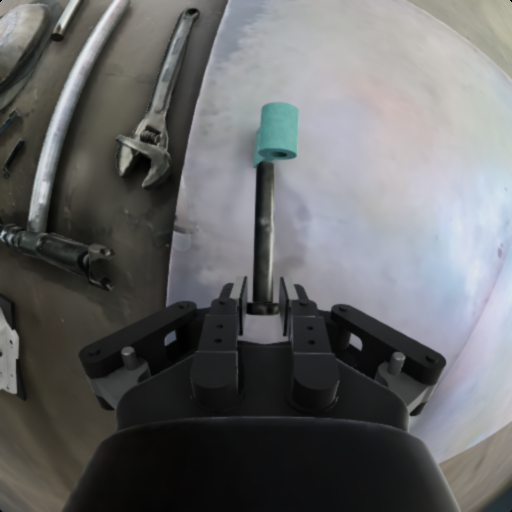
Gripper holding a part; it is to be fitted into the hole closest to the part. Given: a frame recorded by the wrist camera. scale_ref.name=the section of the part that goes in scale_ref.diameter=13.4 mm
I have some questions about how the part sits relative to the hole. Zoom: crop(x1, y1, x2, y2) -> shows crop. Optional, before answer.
crop(210, 130, 310, 230)
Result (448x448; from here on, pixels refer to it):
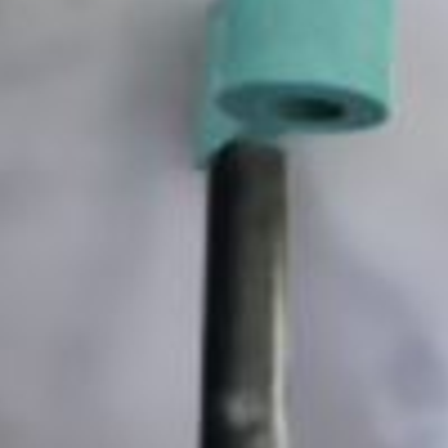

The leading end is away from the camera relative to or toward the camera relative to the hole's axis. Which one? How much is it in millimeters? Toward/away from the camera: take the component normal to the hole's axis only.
Unclear from this view: somewhere between 14 mm toward and 3 mm toward. I'd look again from closer, or from another side.

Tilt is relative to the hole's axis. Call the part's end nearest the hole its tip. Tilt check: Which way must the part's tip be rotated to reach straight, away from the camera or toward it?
The tip must be rotated 16° toward the camera.

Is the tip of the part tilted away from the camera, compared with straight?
Yes

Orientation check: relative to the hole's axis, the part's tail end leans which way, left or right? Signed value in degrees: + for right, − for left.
3

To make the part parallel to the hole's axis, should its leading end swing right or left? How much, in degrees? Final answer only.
right, 3°
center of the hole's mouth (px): [302, 109]
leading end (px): [247, 158]
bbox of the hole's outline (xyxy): [258, 96, 346, 122]
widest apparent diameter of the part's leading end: 81 px
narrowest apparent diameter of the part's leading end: 40 px
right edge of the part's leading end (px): [288, 159]
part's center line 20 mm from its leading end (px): [246, 266]
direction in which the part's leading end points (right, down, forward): [0.02, -0.99, 0.16]
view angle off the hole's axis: 73°
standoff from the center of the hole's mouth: 11 mm
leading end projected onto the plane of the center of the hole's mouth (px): [252, 96]
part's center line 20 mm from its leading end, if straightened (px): [239, 276]
